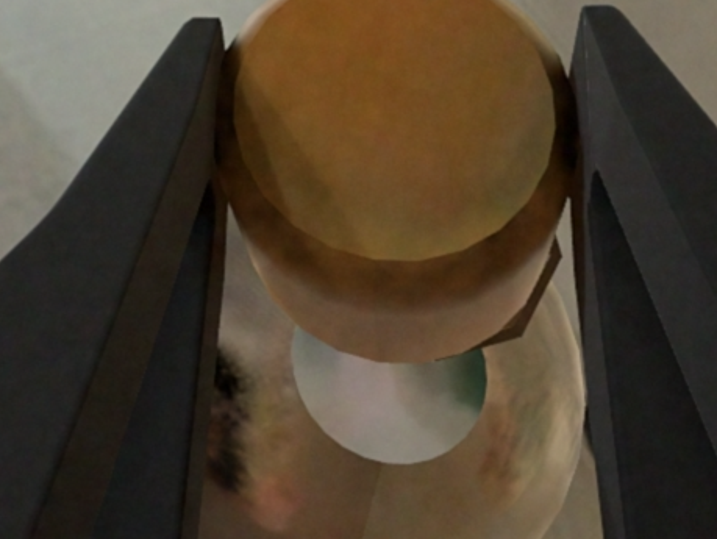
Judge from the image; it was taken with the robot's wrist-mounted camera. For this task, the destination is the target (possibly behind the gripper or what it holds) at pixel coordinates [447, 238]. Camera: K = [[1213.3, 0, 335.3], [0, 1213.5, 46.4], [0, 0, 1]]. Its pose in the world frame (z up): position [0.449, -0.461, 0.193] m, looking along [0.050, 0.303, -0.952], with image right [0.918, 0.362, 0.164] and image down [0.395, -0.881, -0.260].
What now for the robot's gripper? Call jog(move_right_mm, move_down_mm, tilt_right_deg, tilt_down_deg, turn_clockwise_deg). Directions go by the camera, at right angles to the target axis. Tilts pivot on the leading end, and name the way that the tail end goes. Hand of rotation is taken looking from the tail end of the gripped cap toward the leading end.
jog(8.7, 1.7, 9, 11, 0)
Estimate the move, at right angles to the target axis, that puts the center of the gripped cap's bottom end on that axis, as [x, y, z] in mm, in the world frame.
[8.7, 1.6, 0.0]
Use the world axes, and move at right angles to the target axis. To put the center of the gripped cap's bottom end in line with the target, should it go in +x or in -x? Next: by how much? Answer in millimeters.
8.7 mm +x
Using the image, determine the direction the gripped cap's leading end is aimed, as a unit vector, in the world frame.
[0.22, -0.12, -0.97]
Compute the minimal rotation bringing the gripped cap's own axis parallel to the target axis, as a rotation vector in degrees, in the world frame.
[7, 13, 0]
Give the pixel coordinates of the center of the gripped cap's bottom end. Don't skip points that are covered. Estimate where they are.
(395, 209)
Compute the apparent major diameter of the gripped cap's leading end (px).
310
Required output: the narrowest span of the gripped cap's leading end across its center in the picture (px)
289
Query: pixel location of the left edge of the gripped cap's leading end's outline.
(240, 214)
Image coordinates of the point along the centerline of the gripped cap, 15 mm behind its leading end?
(403, 160)
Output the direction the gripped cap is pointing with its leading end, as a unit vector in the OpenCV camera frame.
[0.00, 0.44, 0.90]
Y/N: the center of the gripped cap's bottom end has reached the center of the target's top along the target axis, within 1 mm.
No
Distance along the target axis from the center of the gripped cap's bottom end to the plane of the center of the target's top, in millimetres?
11.4 mm
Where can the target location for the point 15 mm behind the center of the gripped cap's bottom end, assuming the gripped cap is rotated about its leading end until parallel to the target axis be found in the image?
(428, 189)
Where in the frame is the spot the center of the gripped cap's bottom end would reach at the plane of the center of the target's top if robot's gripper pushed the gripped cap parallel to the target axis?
(375, 222)
